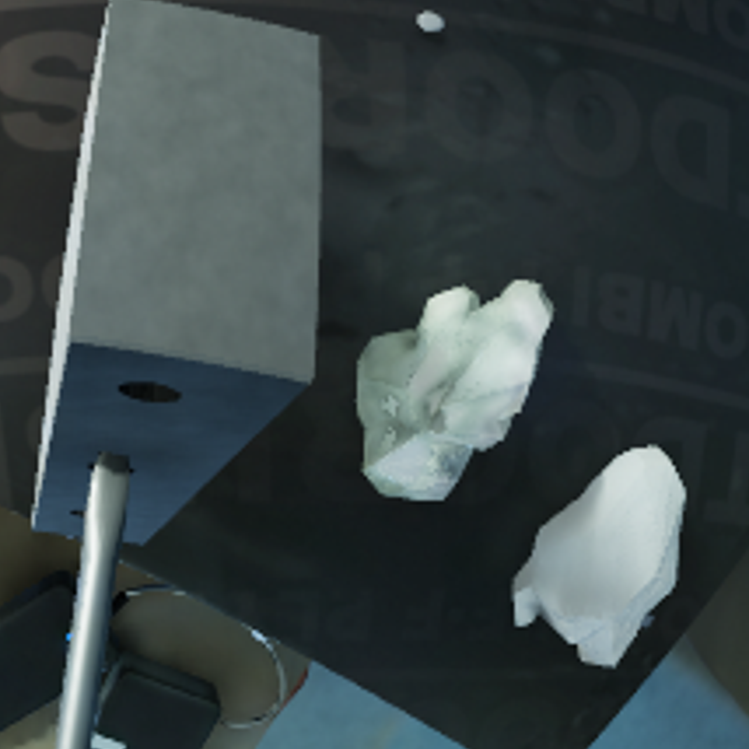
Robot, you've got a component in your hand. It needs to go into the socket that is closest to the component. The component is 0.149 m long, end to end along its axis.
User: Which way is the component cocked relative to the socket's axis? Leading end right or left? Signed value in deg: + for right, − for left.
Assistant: 1
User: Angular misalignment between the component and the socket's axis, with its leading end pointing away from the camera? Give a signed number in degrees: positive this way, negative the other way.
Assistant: 0
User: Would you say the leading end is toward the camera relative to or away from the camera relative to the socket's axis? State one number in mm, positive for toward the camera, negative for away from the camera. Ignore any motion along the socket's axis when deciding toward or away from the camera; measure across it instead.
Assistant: 9.5
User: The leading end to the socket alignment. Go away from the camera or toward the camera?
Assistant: away
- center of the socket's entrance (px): (110, 468)
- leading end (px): (114, 454)
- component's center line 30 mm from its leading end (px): (79, 707)
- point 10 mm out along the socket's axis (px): (102, 544)
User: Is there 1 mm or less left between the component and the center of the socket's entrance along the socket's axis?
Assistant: yes
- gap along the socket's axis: 0.7 mm
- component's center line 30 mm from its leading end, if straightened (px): (85, 707)
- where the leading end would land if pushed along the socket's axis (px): (114, 448)
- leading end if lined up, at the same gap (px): (110, 474)
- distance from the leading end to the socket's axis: 9.5 mm
